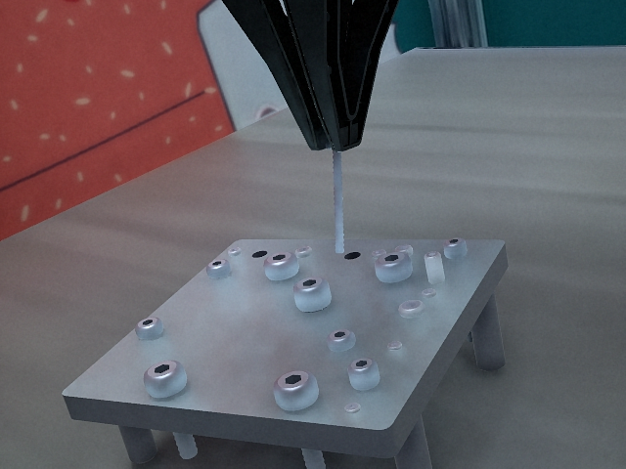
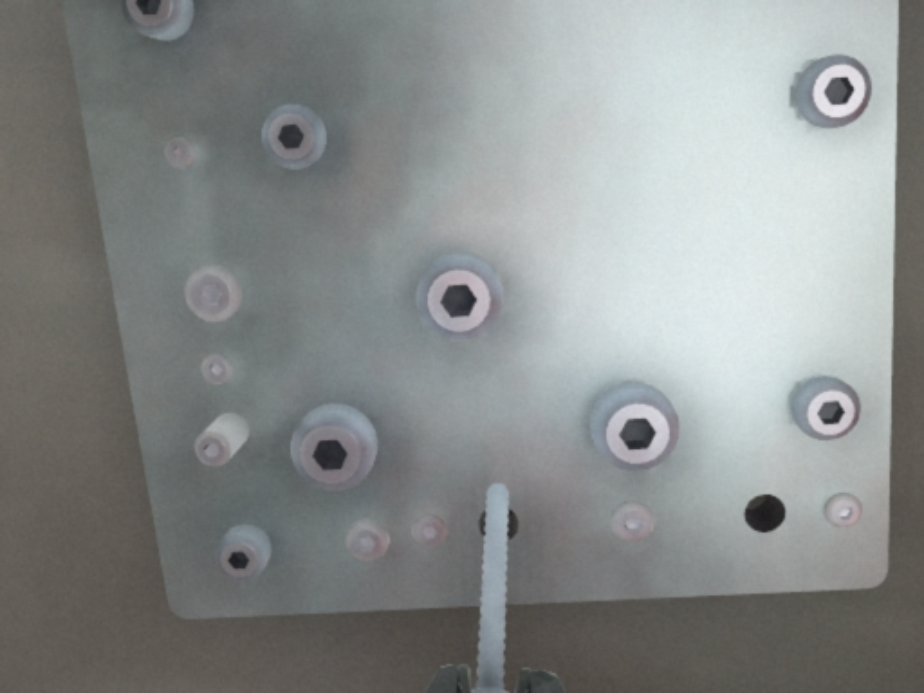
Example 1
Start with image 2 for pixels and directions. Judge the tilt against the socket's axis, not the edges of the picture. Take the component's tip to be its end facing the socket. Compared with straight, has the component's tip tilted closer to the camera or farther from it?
Closer to the camera.
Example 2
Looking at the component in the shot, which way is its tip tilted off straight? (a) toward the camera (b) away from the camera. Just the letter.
a
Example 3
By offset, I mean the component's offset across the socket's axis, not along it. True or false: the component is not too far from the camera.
True
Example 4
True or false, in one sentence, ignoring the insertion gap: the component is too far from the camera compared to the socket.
False, it is not too far from the camera.
